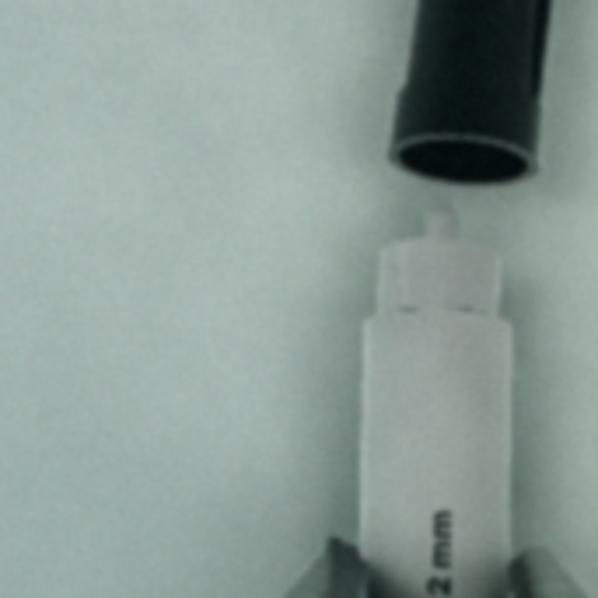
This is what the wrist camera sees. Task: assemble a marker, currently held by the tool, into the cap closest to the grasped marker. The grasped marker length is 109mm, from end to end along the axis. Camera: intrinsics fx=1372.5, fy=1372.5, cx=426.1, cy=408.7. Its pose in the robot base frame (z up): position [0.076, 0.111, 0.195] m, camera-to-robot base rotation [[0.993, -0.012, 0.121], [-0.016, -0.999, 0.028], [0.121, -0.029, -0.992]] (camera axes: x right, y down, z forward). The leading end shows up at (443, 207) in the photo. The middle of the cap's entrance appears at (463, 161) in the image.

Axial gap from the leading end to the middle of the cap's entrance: 5.2 mm
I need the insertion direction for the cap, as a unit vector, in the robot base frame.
[0.12, 0.99, -0.11]
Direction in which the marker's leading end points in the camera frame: [0.02, -0.99, 0.16]
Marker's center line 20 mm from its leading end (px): (440, 390)
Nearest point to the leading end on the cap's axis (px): (459, 208)
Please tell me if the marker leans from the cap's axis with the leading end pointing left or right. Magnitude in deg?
4° left
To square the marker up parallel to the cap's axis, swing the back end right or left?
Left
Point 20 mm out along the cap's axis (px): (447, 342)
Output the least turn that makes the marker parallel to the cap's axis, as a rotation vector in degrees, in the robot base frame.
[1, -1, -4]
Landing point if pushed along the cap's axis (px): (447, 160)
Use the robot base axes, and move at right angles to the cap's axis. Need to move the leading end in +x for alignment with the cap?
Yes
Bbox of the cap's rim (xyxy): [399, 138, 528, 182]
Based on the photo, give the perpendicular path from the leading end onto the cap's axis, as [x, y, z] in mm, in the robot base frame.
[1.7, -0.2, 0.3]
